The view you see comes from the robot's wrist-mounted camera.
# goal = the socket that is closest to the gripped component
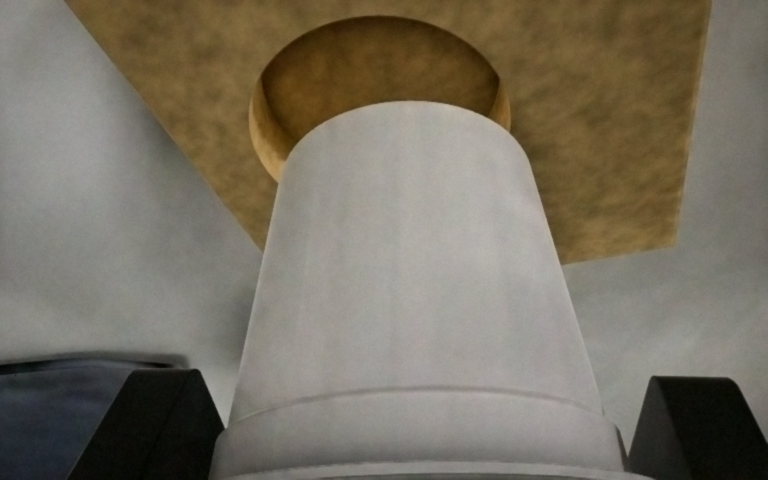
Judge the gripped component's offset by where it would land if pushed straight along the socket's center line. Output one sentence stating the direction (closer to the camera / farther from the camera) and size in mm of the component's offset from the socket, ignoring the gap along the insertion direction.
The component is 3 mm closer to the camera.

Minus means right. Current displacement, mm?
-4 mm

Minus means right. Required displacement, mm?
4 mm

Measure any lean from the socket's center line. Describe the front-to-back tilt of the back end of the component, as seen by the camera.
Leaning away from the camera
